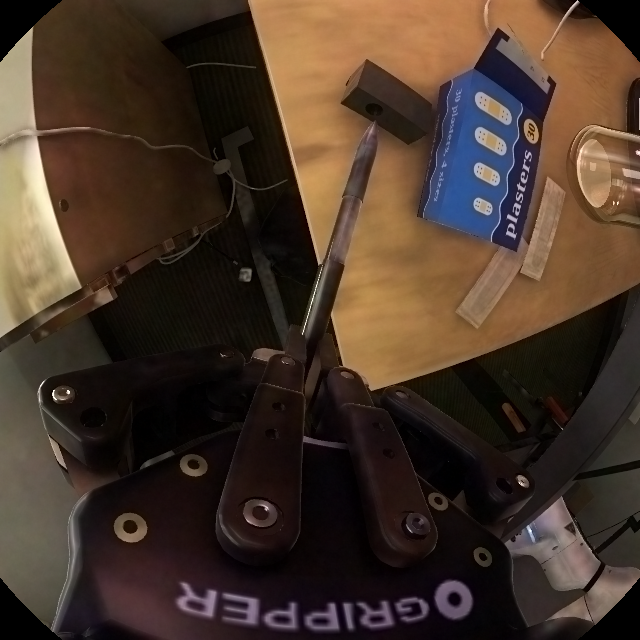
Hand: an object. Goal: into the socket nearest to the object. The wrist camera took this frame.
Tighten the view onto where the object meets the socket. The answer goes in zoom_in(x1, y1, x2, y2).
zoom_in(330, 70, 430, 170)
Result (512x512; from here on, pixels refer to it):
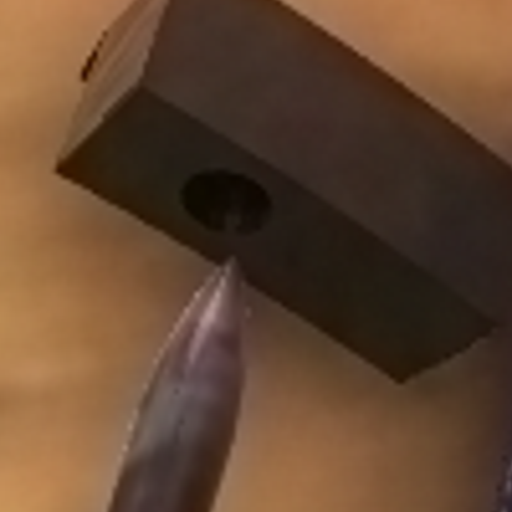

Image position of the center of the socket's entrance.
(227, 203)

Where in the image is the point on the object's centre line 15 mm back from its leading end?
(202, 365)

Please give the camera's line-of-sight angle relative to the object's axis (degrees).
50

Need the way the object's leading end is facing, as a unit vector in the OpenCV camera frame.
[0.28, -0.96, -0.03]

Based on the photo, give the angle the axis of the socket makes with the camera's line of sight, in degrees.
44

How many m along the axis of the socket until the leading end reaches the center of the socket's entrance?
0.009 m

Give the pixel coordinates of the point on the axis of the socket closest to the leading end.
(213, 254)

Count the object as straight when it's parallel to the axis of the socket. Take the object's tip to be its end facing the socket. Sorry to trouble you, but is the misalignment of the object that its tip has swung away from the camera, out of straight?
No

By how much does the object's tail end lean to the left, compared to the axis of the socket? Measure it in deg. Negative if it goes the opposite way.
+1
